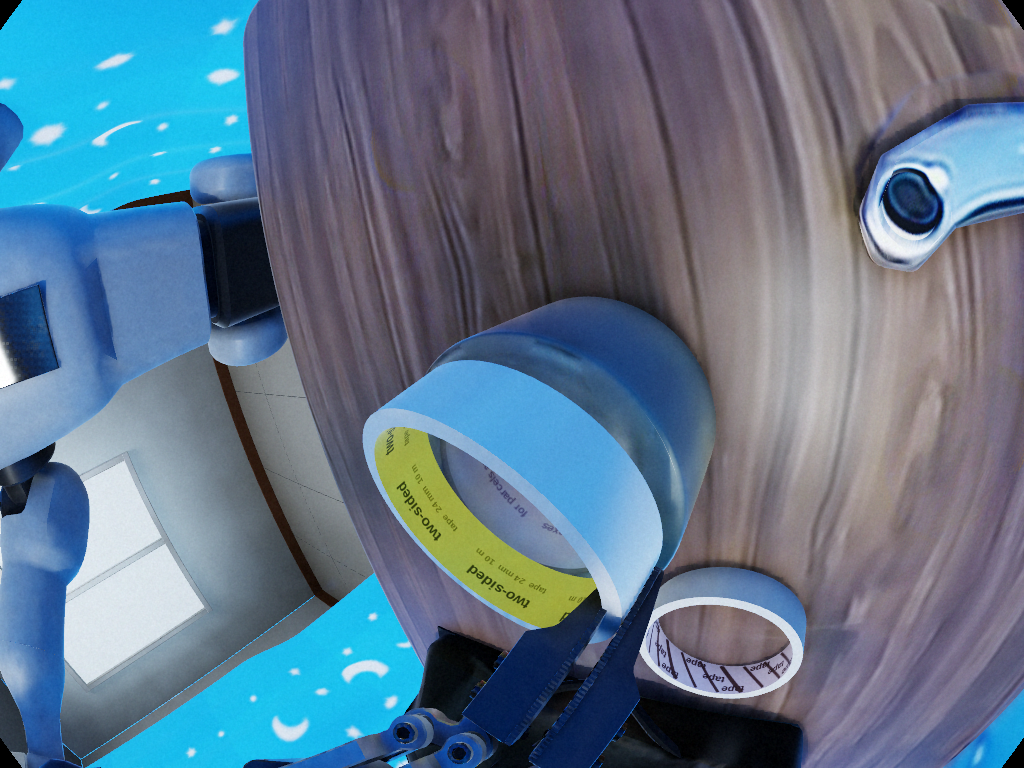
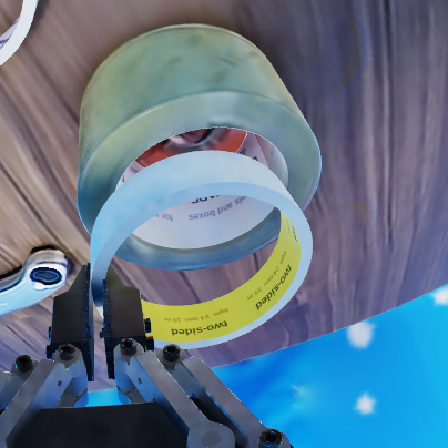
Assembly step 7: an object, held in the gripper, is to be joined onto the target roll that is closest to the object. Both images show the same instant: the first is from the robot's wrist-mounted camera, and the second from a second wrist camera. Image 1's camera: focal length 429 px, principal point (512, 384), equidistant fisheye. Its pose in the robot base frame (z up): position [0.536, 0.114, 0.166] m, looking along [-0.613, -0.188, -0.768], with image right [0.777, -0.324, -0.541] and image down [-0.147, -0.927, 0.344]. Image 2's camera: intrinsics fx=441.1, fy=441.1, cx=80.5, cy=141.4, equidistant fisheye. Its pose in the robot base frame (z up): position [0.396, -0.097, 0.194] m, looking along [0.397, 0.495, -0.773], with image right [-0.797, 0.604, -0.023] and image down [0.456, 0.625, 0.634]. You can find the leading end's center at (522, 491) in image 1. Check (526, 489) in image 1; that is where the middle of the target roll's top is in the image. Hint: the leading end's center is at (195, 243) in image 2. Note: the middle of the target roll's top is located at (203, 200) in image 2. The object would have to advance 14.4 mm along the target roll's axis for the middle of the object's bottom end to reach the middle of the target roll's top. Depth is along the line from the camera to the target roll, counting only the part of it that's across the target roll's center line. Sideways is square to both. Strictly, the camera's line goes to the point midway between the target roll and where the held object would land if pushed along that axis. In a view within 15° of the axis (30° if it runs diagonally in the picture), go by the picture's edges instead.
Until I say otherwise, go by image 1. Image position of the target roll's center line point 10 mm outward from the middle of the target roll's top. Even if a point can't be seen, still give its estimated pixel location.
(511, 504)
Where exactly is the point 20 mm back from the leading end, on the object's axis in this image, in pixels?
(482, 535)
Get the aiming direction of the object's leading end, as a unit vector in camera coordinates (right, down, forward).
[0.59, -0.51, 0.62]
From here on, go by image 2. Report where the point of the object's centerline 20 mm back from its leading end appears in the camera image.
(204, 273)
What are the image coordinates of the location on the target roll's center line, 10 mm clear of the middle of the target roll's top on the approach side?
(207, 217)
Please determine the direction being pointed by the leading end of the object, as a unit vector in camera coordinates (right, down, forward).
[0.00, -0.44, 0.90]
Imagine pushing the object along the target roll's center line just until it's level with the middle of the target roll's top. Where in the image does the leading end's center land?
(190, 219)
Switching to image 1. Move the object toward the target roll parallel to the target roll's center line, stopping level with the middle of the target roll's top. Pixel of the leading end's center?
(544, 469)
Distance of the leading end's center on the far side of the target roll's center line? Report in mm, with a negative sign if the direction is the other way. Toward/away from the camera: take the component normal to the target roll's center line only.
-13
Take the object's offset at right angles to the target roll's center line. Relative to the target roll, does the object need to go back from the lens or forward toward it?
Back from the lens, 13 mm.
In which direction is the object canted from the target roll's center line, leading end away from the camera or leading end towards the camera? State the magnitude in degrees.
Towards, 13°
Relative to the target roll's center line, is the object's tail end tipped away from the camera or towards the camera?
Away
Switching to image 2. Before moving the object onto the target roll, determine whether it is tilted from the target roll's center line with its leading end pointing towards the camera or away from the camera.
Away
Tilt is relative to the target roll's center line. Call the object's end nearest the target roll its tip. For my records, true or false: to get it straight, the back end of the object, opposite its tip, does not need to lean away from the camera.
False
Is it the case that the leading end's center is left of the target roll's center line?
Yes
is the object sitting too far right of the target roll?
no
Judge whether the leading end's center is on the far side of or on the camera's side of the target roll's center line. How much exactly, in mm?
Far side, 11 mm
